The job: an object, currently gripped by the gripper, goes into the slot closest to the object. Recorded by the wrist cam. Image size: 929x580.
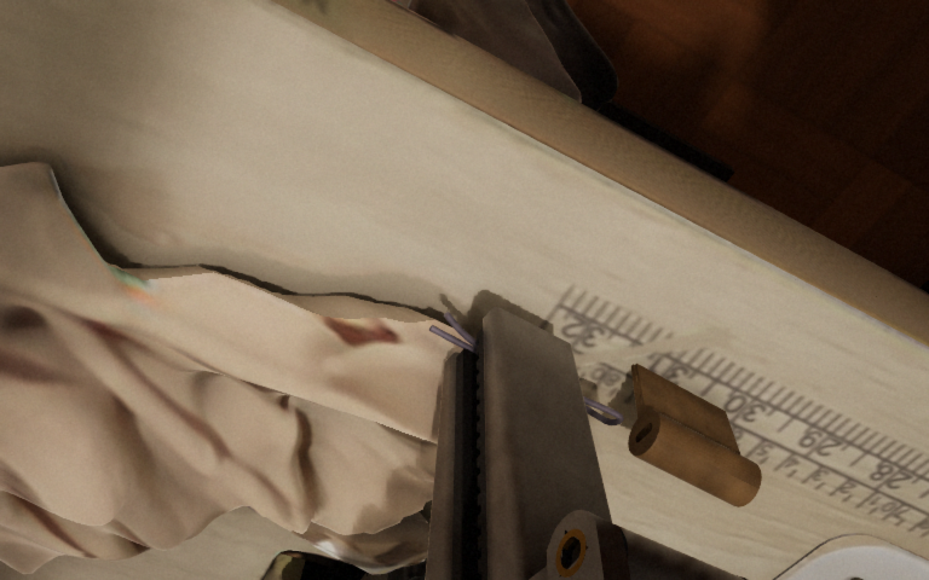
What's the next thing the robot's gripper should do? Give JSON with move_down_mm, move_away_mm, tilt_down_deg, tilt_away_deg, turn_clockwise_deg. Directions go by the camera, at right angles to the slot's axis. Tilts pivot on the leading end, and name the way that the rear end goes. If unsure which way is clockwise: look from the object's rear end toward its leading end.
{"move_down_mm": -0.3, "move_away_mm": -1.8, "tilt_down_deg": 0, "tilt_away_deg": -1, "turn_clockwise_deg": -8}

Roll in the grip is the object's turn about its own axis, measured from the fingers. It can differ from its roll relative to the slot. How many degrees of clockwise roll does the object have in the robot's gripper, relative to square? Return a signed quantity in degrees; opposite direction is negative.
6
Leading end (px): [621, 422]
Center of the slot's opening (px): [643, 432]
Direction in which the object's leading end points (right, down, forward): [0.85, 0.46, 0.24]
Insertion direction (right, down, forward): [0.85, 0.45, 0.25]
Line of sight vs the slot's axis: 59°
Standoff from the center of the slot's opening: 5 mm
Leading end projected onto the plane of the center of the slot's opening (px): [639, 431]
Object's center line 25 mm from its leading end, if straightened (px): [531, 376]
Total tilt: 1°
